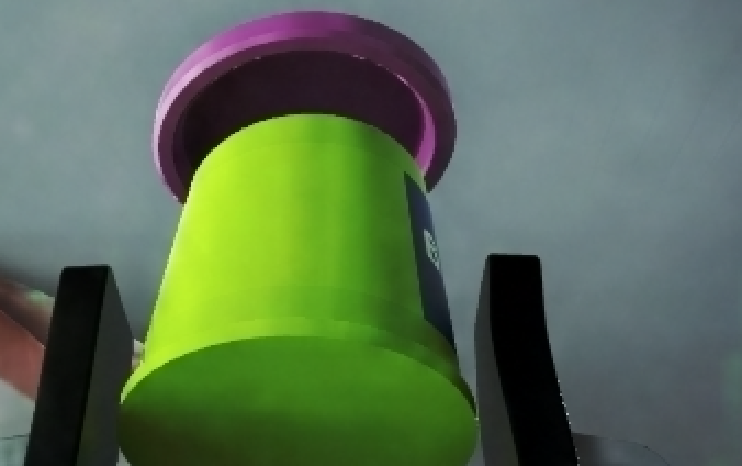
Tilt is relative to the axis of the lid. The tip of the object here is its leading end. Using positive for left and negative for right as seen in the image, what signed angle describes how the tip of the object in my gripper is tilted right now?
-2°
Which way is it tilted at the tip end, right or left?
right
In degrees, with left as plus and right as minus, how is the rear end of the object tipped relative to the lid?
+2°
